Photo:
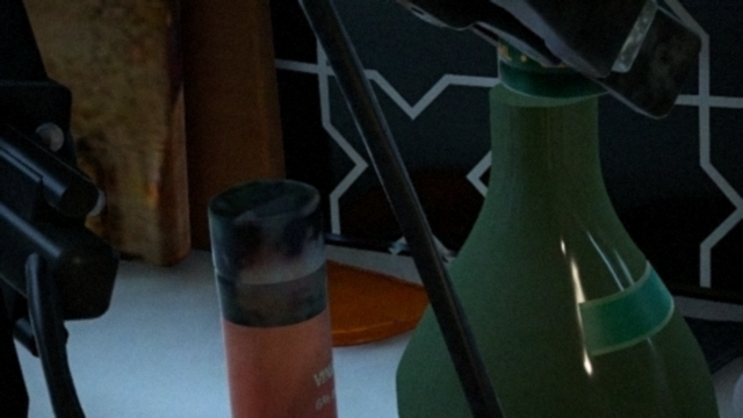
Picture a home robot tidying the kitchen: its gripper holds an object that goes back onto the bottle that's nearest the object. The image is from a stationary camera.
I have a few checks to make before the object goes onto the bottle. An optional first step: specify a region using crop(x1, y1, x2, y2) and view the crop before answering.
crop(430, 0, 740, 310)
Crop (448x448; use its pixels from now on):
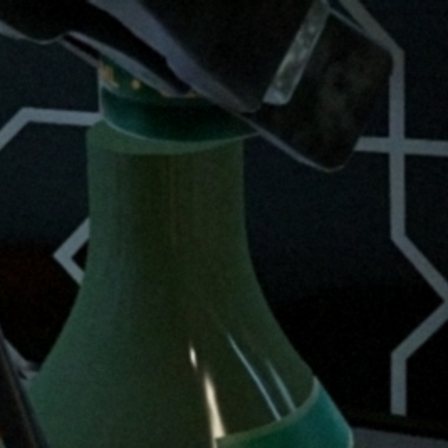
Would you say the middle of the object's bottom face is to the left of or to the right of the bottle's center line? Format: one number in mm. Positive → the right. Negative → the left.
5.4
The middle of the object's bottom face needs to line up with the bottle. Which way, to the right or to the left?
Left
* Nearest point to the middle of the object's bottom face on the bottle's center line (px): (163,118)
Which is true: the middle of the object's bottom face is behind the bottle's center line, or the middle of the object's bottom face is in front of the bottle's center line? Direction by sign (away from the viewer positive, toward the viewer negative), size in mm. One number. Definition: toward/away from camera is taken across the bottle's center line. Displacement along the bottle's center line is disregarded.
1.1
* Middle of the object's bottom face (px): (197,115)
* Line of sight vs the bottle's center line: 72.9 deg
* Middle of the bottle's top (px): (164,131)
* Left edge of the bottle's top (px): (85,133)
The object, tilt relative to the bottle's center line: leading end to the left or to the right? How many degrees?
0.4 deg left
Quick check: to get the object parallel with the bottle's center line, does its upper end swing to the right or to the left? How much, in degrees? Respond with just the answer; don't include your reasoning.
0.4 deg left
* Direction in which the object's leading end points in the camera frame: [0.06, 0.93, 0.37]
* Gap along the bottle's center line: 2.2 mm
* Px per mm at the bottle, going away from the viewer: 1.8
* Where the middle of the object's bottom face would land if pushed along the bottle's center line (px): (197,127)
